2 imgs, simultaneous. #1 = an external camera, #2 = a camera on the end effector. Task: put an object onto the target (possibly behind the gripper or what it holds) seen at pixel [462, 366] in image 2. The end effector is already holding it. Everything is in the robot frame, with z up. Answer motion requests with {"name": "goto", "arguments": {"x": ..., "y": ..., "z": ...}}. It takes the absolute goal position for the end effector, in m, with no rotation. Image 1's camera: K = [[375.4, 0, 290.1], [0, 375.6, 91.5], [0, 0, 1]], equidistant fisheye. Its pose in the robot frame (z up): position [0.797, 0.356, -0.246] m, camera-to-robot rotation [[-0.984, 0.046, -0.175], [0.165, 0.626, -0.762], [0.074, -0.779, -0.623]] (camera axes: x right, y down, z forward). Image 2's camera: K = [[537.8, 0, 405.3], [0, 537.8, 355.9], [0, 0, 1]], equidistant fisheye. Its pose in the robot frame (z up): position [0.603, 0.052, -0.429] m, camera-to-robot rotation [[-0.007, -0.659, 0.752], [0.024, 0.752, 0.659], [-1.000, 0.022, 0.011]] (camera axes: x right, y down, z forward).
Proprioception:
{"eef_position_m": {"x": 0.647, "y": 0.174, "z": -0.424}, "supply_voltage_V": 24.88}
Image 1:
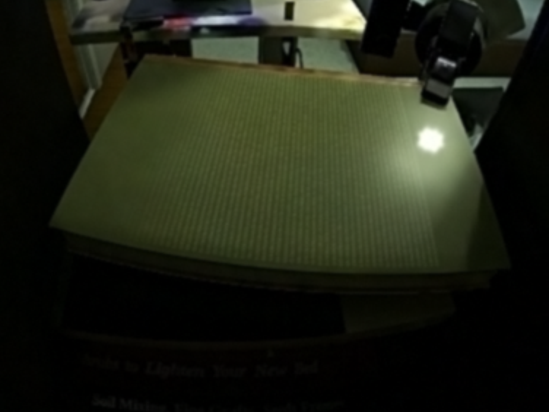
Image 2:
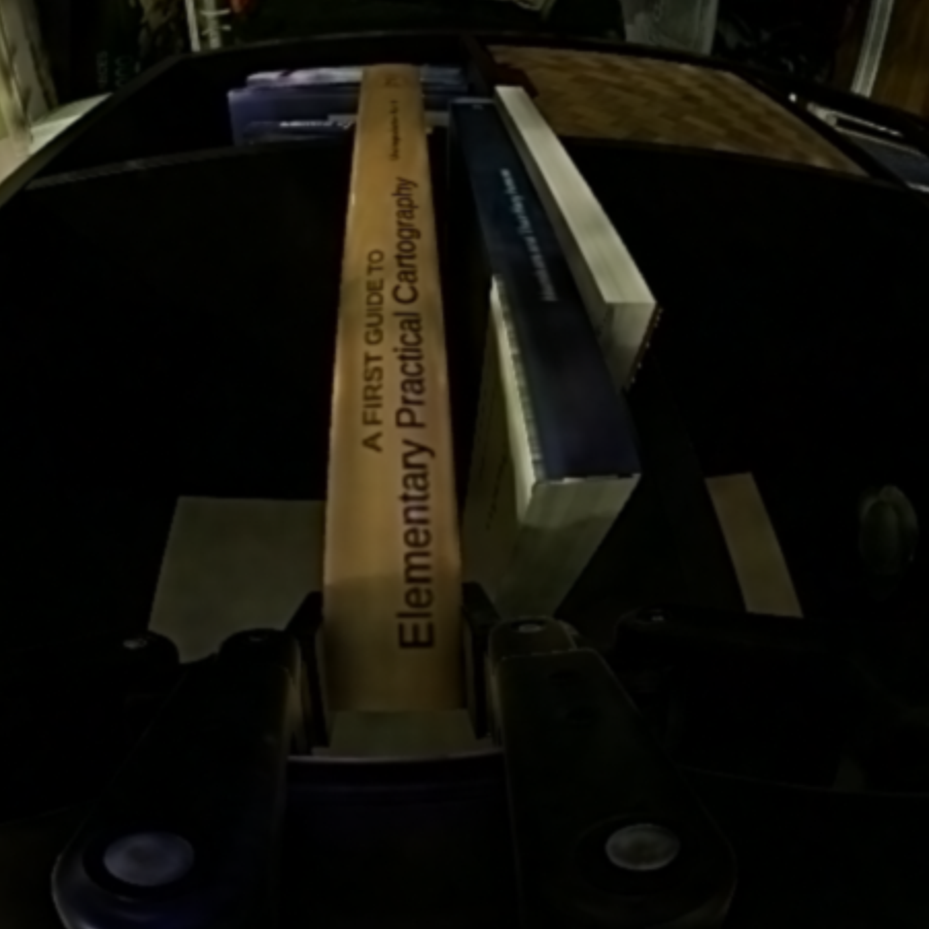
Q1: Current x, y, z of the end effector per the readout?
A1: {"x": 0.647, "y": 0.174, "z": -0.424}
